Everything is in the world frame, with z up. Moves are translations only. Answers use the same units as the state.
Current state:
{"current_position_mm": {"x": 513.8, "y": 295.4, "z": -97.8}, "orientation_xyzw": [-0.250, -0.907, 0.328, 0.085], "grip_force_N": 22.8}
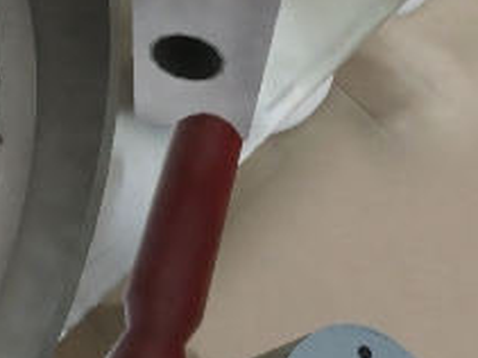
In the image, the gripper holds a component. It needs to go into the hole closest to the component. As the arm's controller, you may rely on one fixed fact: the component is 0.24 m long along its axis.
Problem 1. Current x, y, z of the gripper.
{"x": 513.8, "y": 295.4, "z": -97.8}

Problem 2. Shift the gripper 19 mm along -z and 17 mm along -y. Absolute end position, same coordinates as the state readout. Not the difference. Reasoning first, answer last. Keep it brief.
Now at {"x": 513.8, "y": 295.4, "z": -97.8}
Move by {"x": 0.0, "y": -17.0, "z": -19.0}
x: 513.8 + 0.0 = 513.8
y: 295.4 - 17.0 = 278.4
z: -97.8 - 19.0 = -116.8
=> {"x": 513.8, "y": 278.4, "z": -116.8}
